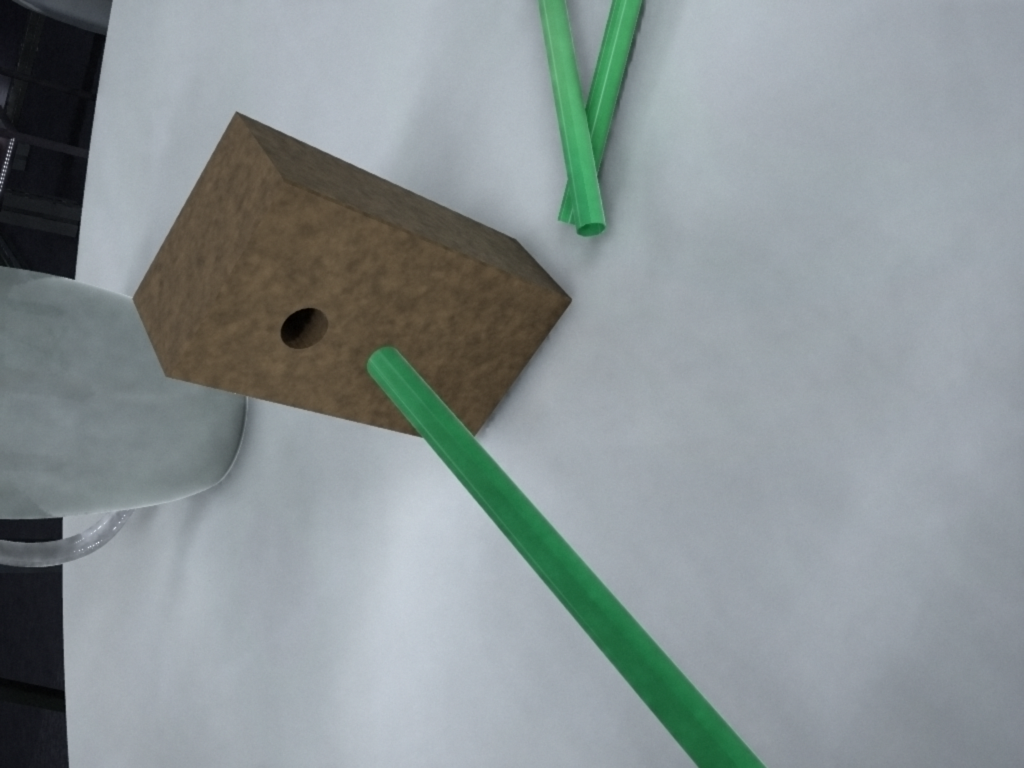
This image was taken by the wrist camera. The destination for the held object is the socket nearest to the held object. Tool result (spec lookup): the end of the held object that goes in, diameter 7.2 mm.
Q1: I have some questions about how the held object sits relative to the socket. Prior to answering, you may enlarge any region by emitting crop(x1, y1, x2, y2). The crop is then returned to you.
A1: crop(140, 150, 530, 540)
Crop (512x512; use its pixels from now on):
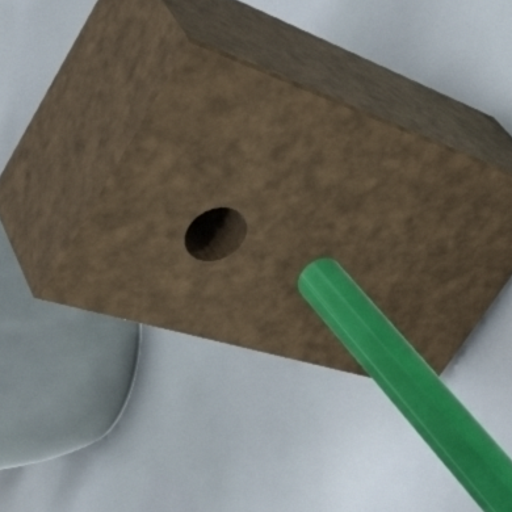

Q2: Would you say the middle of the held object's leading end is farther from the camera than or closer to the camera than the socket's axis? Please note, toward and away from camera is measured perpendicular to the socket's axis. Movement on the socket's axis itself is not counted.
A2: closer

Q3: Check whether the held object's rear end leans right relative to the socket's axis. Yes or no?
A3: yes
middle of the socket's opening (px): (216, 234)
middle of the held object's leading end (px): (319, 278)
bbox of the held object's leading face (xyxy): [297, 258, 340, 297]
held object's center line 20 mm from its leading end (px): (385, 354)
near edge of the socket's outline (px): (201, 213)
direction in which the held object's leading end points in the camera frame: [-0.55, -0.56, 0.62]
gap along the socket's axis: 3.28 cm
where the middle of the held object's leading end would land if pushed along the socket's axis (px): (242, 164)
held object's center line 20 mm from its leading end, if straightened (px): (373, 359)
